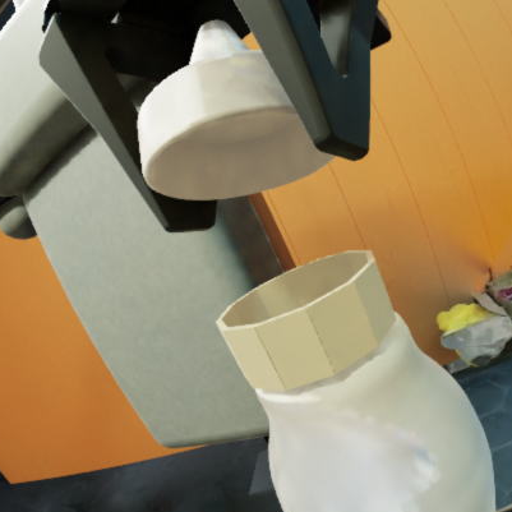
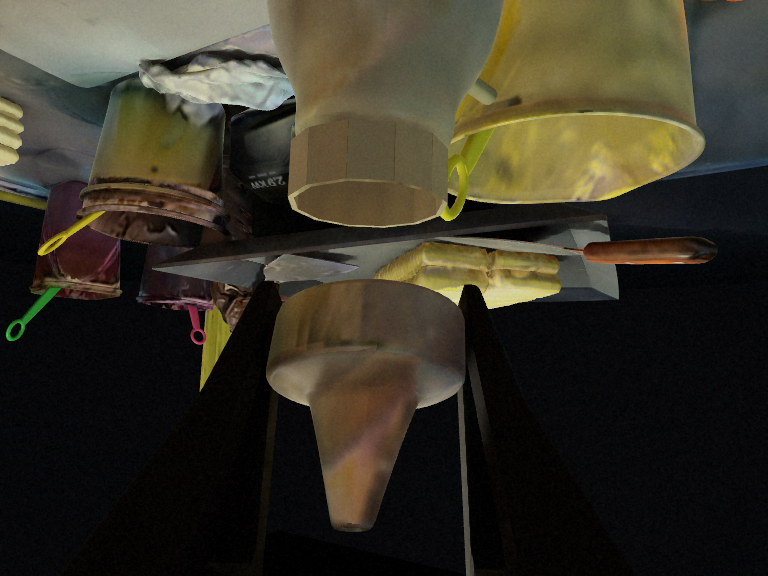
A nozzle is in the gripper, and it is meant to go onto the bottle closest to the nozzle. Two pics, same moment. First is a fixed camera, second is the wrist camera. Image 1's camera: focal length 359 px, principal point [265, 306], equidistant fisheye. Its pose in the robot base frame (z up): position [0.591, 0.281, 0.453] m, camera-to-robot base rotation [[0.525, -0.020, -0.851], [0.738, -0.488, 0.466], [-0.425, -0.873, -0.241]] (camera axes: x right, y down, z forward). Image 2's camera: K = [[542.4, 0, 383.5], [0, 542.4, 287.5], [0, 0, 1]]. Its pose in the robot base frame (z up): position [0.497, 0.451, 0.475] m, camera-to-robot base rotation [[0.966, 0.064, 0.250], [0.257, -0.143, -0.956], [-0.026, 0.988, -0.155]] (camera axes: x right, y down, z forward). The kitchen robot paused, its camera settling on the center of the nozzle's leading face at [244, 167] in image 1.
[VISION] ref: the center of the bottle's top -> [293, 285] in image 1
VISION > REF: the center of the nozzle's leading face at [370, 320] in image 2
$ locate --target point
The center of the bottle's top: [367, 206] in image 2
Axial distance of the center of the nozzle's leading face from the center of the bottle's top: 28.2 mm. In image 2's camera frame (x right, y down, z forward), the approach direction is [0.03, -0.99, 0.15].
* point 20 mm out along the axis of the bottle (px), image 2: [365, 286]
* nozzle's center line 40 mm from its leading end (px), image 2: [366, 497]
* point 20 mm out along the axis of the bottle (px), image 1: [255, 204]
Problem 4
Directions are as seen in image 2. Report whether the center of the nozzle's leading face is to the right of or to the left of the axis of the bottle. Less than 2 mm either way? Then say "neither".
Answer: neither
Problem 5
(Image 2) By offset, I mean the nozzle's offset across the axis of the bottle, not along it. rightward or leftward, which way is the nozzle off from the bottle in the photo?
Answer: rightward
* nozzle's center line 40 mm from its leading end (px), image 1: [222, 37]
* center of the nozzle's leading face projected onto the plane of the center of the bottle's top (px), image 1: [299, 284]
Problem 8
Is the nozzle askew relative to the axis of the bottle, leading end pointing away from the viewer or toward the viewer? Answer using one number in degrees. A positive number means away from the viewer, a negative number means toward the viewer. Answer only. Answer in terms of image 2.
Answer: 22.4
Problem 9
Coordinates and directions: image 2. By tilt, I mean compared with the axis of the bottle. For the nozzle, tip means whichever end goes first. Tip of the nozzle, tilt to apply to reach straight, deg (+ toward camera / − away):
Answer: 22.4°
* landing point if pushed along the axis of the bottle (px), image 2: [374, 206]
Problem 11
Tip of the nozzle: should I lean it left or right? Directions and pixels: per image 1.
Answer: Right.
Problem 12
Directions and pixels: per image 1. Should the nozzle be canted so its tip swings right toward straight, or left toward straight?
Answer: Right
